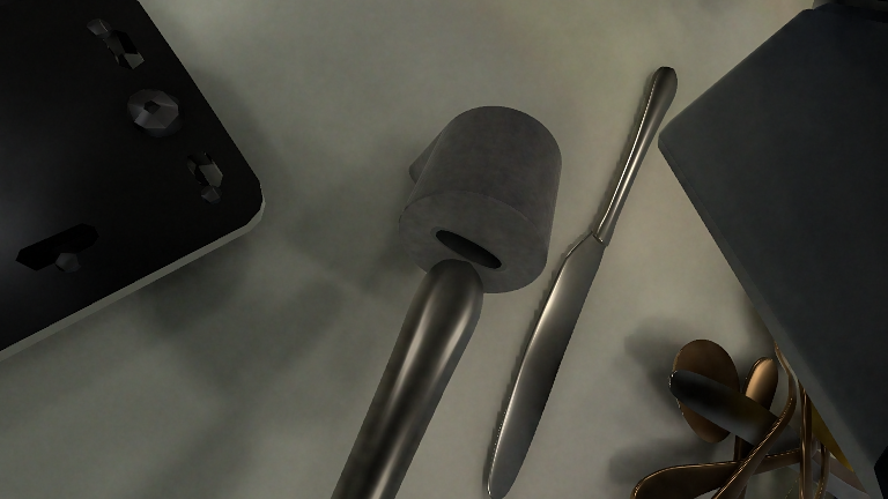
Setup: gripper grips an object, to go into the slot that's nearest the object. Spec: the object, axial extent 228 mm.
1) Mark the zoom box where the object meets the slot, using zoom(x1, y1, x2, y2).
zoom(270, 129, 640, 499)
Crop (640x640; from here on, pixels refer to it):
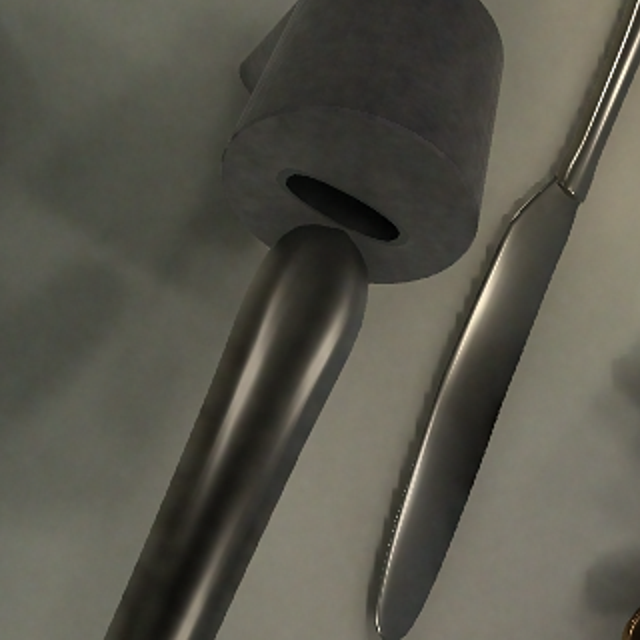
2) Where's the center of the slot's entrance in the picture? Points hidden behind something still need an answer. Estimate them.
(343, 208)
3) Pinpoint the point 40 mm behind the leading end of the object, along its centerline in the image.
(225, 498)
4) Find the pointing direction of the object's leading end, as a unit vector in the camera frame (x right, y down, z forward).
[0.35, -0.73, 0.59]
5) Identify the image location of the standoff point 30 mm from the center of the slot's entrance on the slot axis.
(283, 392)
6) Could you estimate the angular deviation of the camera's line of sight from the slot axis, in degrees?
52°
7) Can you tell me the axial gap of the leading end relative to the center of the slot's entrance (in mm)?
3 mm
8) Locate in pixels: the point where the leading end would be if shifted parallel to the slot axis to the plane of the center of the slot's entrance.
(341, 219)
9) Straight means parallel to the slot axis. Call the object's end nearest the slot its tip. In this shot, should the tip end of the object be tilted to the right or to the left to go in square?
It should be tilted to the left.
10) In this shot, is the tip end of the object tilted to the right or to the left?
It's tilted to the right.
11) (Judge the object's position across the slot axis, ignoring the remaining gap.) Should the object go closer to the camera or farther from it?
Closer
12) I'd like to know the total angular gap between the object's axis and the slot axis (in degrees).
4°
